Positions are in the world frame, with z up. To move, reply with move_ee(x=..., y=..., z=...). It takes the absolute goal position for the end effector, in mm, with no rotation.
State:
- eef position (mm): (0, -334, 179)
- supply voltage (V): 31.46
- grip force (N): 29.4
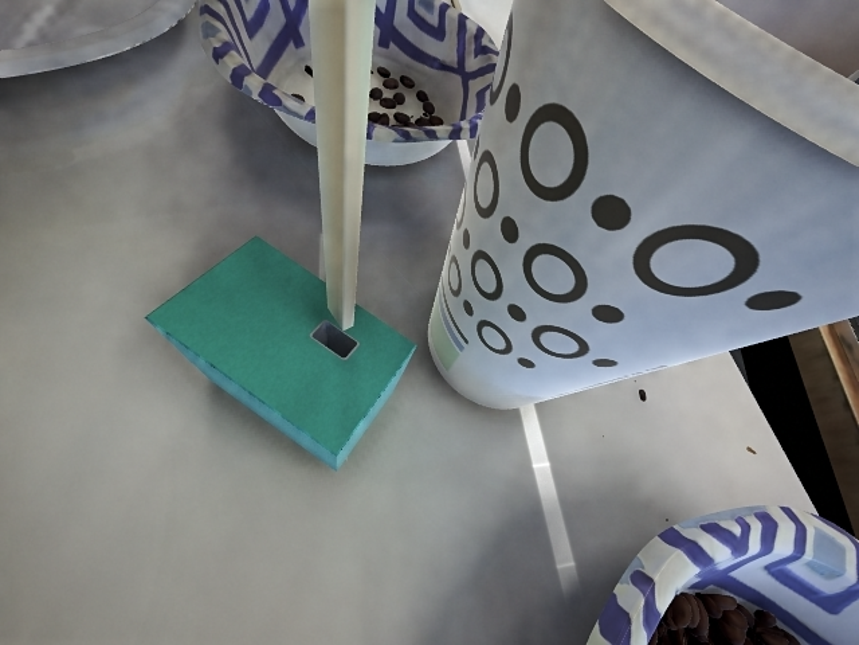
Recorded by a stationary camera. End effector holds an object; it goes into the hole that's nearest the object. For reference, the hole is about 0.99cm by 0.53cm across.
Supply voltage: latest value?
31.46 V
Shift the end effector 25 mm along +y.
move_ee(x=0, y=-309, z=179)
